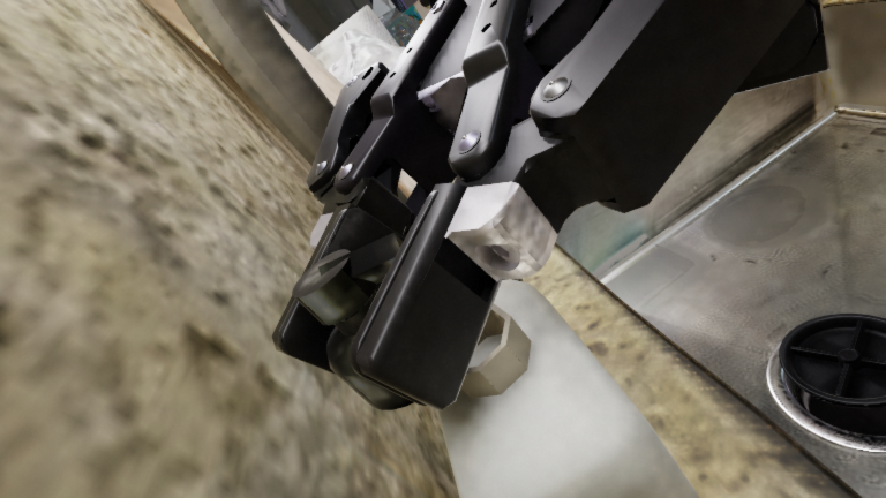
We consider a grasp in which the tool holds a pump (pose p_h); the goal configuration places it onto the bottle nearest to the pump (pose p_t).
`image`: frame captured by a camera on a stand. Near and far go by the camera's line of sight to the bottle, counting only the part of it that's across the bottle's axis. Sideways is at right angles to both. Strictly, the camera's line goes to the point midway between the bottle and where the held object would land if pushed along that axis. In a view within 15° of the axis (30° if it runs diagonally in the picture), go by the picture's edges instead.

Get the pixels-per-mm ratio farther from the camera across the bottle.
2.8
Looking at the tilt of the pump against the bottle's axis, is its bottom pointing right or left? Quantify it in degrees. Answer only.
1° left
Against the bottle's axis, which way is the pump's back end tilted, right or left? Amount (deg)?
1° right
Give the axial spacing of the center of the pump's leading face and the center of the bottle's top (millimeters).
3.0
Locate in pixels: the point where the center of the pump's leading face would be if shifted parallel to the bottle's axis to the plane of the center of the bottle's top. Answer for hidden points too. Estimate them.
[419, 373]
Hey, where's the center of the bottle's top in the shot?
[472, 338]
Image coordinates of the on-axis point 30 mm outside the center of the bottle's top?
[388, 244]
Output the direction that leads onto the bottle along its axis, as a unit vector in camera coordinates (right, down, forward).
[0.57, 0.69, 0.44]
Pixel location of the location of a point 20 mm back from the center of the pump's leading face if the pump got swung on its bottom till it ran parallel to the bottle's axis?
[352, 309]
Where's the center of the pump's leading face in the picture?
[411, 365]
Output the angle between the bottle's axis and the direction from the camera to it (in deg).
53
